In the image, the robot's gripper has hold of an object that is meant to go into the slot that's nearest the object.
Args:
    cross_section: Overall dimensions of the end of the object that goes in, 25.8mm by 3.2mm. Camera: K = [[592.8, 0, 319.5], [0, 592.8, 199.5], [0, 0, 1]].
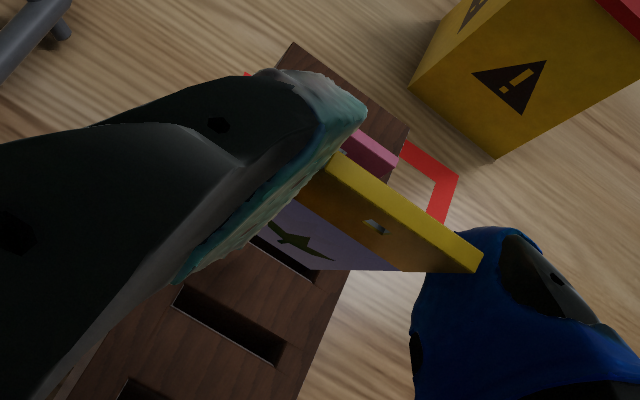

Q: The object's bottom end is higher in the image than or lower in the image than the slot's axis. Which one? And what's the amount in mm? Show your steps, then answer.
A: Leading end at (272, 238), slot at (272, 243)
Gap along the axis ≈ 1.8 mm
Pushed straight in, it lands at (269, 240)
Its miss has a component of 2.5 px toward the top of the picture
Scale that way ≈ 3.69 px/mm
Offset = 2.5 / 3.69 = 0.7 mm
Final answer: Higher, 0.7 mm
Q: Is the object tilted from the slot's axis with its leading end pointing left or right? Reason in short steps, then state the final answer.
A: Leading end at (272, 238)
50 mm back along its center line: (340, 225)
If it were straight, that would be at (377, 161)
The difference has a component of 33.1 px left
At about 4.86 px/mm, that's 33.1 / 4.86 = 6.8 mm
Its tail end leans asin(6.8 / 50) = 8° that way, so its leading end points right
Final answer: Right
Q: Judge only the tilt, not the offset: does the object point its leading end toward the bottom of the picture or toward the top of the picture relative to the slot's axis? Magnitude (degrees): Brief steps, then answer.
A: Leading end at (272, 238)
50 mm back along its center line: (340, 225)
If it were straight, that would be at (377, 161)
The difference has a component of 66.2 px toward the bottom of the picture
At about 5.09 px/mm, that's 66.2 / 5.09 = 13.0 mm
Its tail end leans asin(13.0 / 50) = 15° that way, so its leading end points toward the top of the picture
Final answer: Up, 15 deg
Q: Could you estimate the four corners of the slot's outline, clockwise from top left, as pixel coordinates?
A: (230, 202), (322, 262), (313, 282), (219, 222)
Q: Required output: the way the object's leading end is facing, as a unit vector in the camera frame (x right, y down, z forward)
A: [-0.31, 0.10, 0.94]
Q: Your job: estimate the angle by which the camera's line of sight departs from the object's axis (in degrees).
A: 14 deg
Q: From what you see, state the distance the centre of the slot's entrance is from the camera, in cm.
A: 15.4 cm
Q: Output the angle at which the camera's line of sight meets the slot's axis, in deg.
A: 28 deg
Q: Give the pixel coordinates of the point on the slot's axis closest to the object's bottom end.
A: (275, 241)
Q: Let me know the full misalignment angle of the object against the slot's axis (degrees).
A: 17 deg
